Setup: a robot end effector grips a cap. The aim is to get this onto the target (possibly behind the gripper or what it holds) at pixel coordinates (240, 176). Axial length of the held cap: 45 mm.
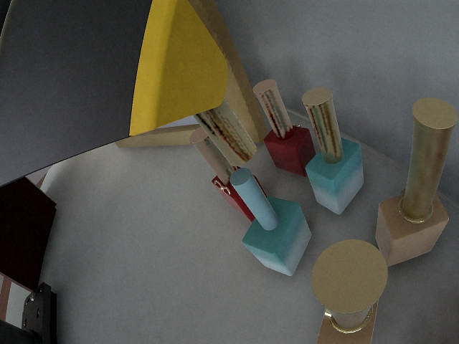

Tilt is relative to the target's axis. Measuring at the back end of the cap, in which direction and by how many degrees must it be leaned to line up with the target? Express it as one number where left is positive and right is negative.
-4°
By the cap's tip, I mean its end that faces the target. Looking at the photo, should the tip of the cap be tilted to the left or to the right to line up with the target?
To the left.
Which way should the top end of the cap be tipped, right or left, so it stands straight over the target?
It should be tipped right.
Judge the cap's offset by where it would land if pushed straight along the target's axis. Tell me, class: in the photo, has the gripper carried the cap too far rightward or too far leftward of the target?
It has carried it too far rightward.
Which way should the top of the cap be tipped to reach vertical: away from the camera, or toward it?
toward
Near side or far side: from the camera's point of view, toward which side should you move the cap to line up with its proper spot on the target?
Near side
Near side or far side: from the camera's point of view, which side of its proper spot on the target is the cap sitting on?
Far side
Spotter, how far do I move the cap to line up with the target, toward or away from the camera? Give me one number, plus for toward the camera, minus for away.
+3.9 mm
